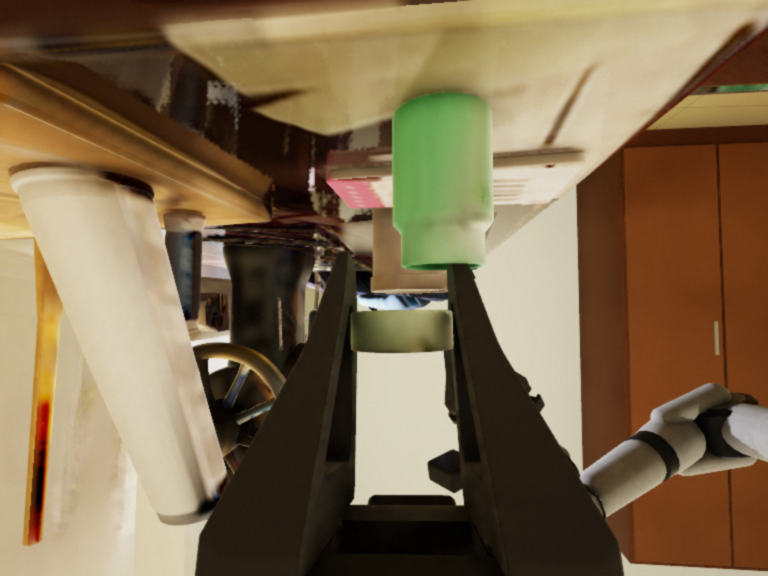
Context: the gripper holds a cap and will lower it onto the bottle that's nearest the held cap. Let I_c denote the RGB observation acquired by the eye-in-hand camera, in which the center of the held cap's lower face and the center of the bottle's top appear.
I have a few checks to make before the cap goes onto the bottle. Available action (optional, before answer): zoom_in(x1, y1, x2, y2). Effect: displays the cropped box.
zoom_in(260, 170, 540, 450)
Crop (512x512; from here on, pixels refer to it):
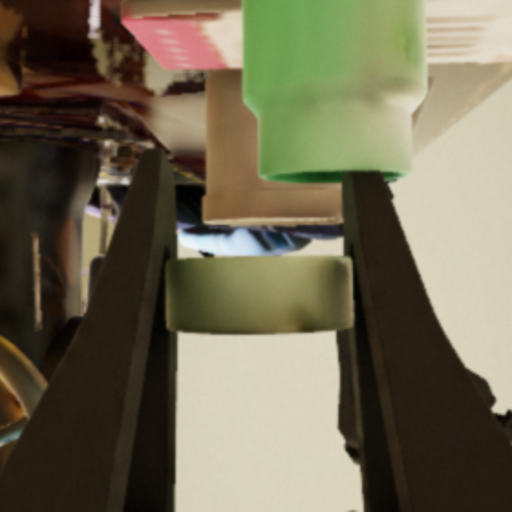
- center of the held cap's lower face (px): [258, 258]
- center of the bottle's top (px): [334, 177]
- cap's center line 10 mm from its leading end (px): [259, 321]
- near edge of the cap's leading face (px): [252, 255]
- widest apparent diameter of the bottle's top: 154 px
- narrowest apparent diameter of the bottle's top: 14 px
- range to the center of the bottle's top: 12.1 cm
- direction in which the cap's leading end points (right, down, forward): [-0.02, -1.00, 0.08]
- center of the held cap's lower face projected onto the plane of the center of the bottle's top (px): [257, 176]

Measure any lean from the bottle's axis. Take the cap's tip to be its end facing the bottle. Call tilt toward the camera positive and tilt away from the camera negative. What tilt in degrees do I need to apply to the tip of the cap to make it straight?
+2°

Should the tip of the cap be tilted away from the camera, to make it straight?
No

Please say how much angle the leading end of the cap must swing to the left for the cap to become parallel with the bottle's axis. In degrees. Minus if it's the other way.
-1

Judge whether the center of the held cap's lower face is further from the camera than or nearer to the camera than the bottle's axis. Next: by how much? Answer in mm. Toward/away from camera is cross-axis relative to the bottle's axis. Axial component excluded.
Hard to tell from this view: probably between 6.0 mm nearer and 6.0 mm further. I'd look again from closer, or from another side.
